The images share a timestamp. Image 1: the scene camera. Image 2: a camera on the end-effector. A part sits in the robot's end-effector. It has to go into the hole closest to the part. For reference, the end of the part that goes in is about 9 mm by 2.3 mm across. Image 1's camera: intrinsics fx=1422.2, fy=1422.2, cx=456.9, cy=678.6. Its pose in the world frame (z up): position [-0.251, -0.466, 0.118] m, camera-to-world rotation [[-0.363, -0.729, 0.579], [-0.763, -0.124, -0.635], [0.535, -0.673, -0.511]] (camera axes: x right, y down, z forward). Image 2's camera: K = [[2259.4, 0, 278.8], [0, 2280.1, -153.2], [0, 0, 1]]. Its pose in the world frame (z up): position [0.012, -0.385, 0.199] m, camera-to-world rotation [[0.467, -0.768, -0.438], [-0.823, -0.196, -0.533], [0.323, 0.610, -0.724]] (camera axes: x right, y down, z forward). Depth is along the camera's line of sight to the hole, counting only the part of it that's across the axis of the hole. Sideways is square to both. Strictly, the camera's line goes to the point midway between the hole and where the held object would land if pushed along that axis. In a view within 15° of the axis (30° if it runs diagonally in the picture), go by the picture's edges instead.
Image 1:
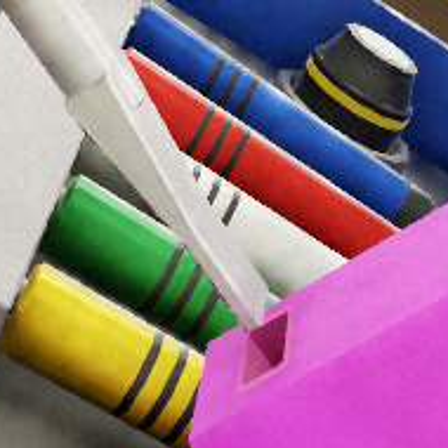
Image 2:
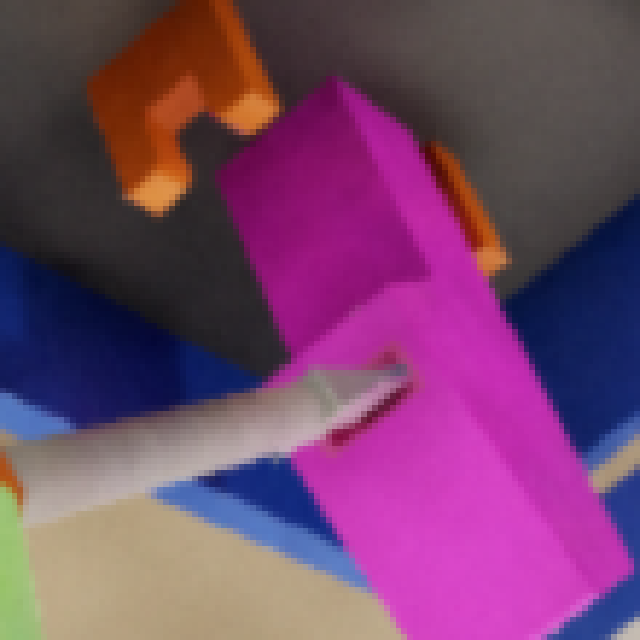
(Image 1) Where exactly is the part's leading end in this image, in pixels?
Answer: (259, 312)
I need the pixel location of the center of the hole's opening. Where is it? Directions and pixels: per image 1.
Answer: (265, 347)
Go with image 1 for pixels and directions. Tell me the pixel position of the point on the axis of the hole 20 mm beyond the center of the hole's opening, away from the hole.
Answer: (139, 173)
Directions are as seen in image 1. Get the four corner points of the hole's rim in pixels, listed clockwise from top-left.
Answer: (249, 333), (288, 310), (283, 362), (241, 386)
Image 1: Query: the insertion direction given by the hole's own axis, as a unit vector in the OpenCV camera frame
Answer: [0.50, 0.66, 0.57]
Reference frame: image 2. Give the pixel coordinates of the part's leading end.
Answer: (377, 392)
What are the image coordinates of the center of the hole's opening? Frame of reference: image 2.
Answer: (362, 400)
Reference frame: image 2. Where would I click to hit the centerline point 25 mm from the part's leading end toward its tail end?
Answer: (296, 413)
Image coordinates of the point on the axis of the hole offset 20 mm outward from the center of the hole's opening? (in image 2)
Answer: (296, 418)
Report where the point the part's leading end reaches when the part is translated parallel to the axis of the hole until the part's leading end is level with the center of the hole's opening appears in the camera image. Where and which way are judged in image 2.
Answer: (384, 390)
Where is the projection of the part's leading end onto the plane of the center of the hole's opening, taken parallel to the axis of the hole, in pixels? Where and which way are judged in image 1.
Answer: (272, 331)
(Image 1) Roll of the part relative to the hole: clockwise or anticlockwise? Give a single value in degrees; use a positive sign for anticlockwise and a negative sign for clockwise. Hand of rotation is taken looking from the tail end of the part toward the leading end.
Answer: 0
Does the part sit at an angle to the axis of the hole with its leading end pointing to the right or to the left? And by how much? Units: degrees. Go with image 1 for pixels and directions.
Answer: 0°
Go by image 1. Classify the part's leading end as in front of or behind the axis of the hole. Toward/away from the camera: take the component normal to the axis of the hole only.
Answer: Behind
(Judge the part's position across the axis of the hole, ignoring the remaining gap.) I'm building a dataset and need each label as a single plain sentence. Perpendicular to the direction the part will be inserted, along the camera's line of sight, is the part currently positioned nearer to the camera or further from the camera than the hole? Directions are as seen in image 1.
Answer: It is positioned further from the camera.
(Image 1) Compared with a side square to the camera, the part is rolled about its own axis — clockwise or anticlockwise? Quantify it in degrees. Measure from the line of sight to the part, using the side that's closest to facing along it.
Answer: 17° clockwise
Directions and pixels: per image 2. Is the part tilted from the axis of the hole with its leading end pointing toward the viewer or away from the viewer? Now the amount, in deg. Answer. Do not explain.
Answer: 1° away
